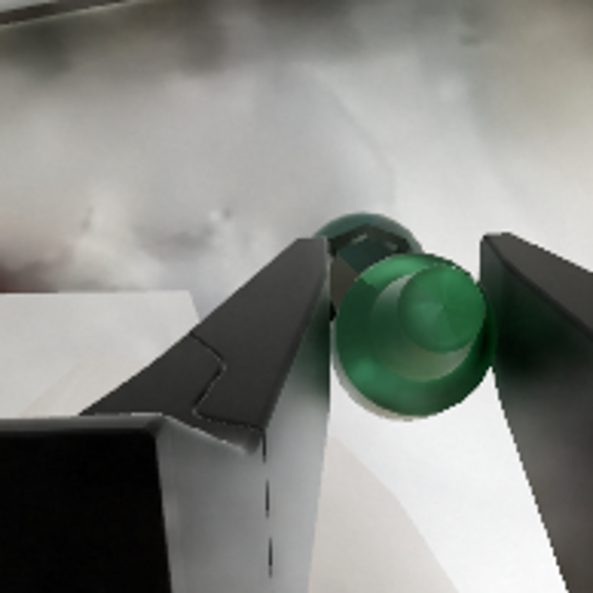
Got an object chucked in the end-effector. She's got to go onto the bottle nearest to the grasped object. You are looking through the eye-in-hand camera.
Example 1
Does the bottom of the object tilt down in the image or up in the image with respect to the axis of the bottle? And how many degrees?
down, 11°
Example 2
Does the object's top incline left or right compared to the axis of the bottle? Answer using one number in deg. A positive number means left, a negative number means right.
-1
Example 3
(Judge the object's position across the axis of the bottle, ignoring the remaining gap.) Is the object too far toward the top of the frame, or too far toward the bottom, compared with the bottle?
Too far toward the bottom
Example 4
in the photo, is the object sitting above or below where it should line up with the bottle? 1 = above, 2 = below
2
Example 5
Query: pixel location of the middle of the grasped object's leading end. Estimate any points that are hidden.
(403, 343)
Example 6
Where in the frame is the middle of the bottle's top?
(367, 278)
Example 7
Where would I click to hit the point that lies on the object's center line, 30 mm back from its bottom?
(427, 303)
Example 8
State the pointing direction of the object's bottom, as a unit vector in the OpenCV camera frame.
[-0.02, 0.37, 0.93]
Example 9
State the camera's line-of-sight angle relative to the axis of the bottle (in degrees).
2°
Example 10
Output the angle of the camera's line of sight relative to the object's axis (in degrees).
9°
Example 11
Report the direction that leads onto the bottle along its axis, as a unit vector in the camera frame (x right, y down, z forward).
[0.00, 0.18, 0.98]
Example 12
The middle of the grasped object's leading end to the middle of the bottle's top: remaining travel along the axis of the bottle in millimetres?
Unclear when looking along the axis: probably 0 to 9 mm. A side view would help.
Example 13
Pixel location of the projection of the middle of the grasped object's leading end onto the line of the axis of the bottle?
(367, 277)
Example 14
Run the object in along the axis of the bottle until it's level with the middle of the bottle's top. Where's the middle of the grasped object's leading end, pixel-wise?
(401, 341)
